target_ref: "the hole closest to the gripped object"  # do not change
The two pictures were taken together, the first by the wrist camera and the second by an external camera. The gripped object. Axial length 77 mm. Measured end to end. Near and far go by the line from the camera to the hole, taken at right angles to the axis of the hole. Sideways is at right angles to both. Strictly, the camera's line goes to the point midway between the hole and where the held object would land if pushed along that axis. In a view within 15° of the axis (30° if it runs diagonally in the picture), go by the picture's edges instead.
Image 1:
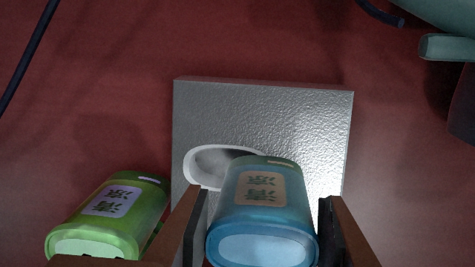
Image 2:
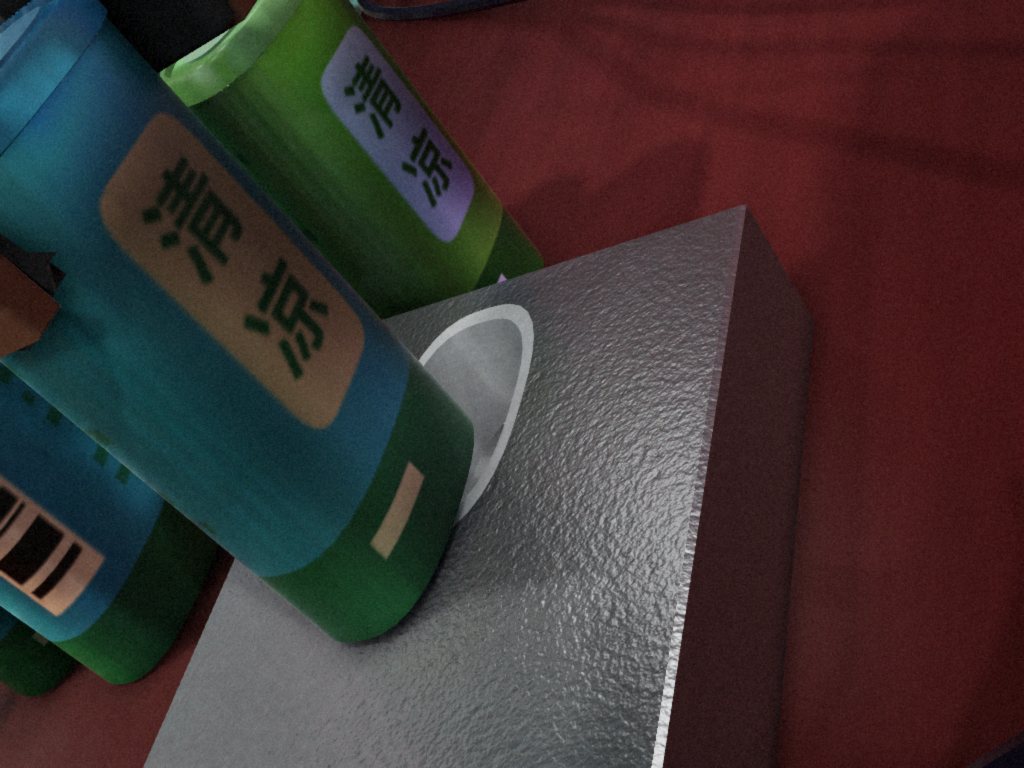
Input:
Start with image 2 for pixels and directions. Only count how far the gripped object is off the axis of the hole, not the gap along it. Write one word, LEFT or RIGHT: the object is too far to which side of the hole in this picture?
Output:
LEFT

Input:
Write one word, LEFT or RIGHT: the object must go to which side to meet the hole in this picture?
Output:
RIGHT

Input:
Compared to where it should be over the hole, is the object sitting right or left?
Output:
left

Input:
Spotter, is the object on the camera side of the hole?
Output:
Yes

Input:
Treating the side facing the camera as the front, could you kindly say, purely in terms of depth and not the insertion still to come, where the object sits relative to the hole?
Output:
In front of it
